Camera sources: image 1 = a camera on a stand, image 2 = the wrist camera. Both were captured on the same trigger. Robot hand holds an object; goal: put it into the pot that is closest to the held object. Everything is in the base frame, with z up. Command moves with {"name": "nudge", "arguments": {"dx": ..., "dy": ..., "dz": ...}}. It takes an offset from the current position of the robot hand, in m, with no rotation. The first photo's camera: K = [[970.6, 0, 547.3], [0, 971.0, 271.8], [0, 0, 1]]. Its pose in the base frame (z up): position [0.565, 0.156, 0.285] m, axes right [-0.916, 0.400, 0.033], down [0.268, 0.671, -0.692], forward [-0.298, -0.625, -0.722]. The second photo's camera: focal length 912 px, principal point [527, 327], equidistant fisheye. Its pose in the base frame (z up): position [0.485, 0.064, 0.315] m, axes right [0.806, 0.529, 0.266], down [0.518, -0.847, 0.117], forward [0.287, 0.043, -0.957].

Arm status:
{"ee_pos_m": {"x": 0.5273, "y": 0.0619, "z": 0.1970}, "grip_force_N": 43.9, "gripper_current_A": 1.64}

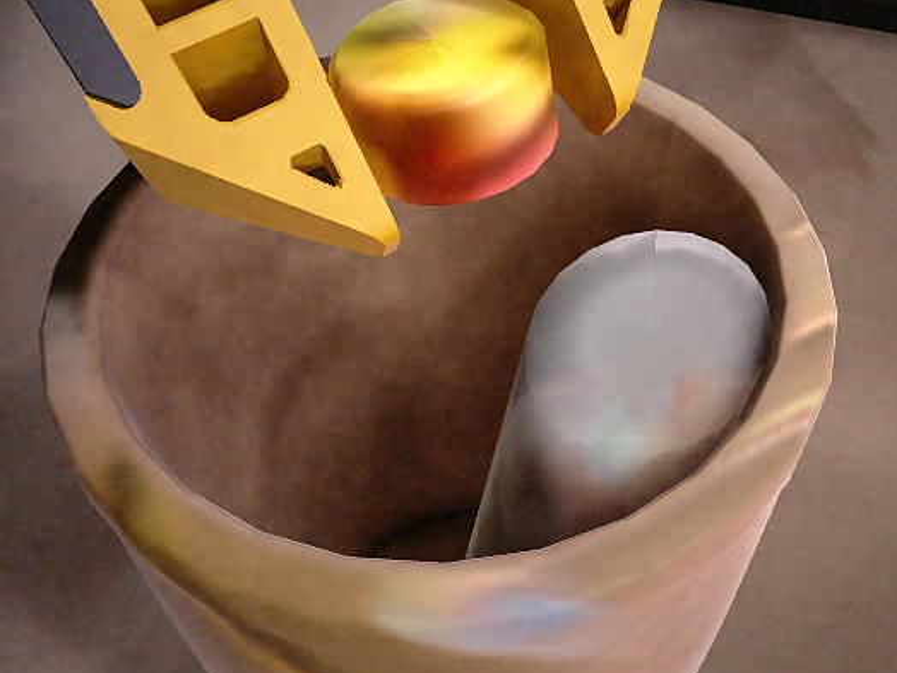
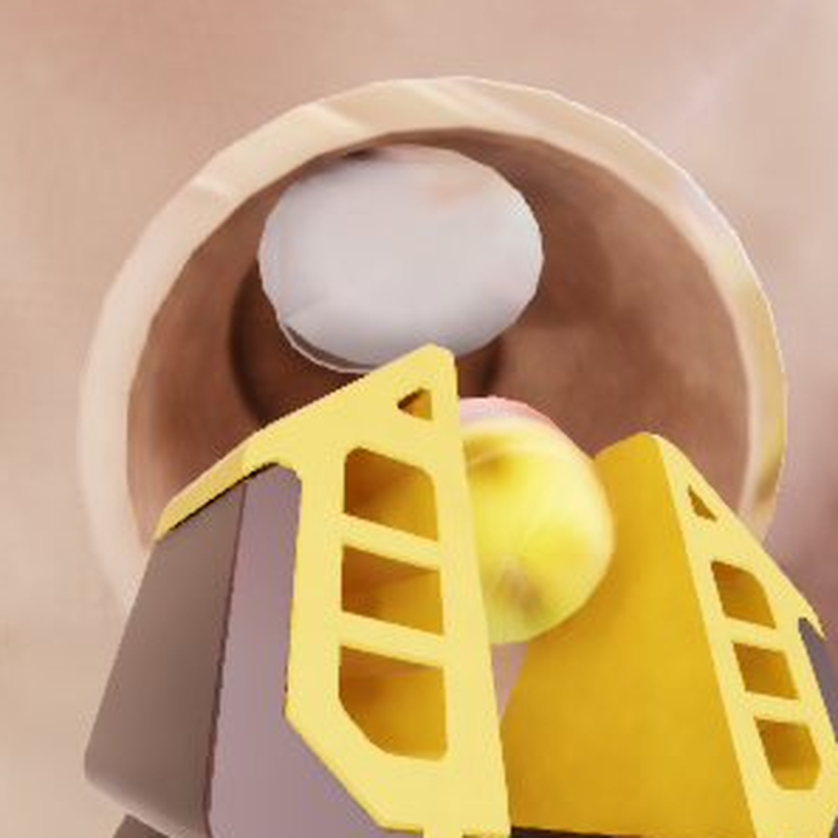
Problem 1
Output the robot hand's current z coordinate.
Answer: 0.1970
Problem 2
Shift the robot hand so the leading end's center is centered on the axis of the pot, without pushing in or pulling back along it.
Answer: {"name": "nudge", "arguments": {"dx": 0.0022, "dy": 0.0000, "dz": 0.0000}}
